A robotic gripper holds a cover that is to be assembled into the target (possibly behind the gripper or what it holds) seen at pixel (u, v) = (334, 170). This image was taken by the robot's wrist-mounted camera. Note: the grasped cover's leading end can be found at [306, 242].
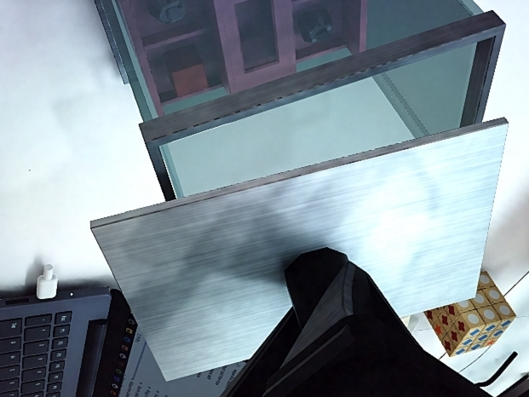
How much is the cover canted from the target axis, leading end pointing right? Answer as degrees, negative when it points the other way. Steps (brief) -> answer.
Leading end at [306, 242]
20 mm back along its center line: [323, 290]
If it were straight, that would be at [330, 292]
The difference has a component of 5.2 px left
At about 3.27 px/mm, that's 5.2 / 3.27 = 1.6 mm
Its tail end leans asin(1.6 / 20) = 5° that way, so its leading end points right
Answer: 5

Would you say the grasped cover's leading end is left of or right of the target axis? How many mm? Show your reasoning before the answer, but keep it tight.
Leading end at [306, 242], target at [334, 170]
Gap along the axis ≈ 22.2 mm
Pushed straight in, it lands at [281, 192]
Its miss has a component of 57.1 px left
Scale that way ≈ 2.9 px/mm
Offset = 57.1 / 2.9 = 19.7 mm
Answer: Left, 19.7 mm

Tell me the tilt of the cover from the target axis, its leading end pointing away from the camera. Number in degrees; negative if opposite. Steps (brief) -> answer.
If it were straight, the cover would be seen about 59° from end-on
It's seen about 51° from end-on
Its tail end leans 59 - 51 = 8° closer to the camera, so its leading end points farther from the camera
Answer: 8

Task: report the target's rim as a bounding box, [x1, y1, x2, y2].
[160, 37, 494, 279]

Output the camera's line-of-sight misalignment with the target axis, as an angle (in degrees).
54°

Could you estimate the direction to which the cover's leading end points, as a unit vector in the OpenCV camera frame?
[-0.23, -0.70, 0.68]

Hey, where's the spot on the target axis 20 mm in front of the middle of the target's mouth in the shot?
[359, 213]

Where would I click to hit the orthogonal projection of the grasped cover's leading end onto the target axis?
[362, 218]

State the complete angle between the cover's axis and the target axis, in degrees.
9°
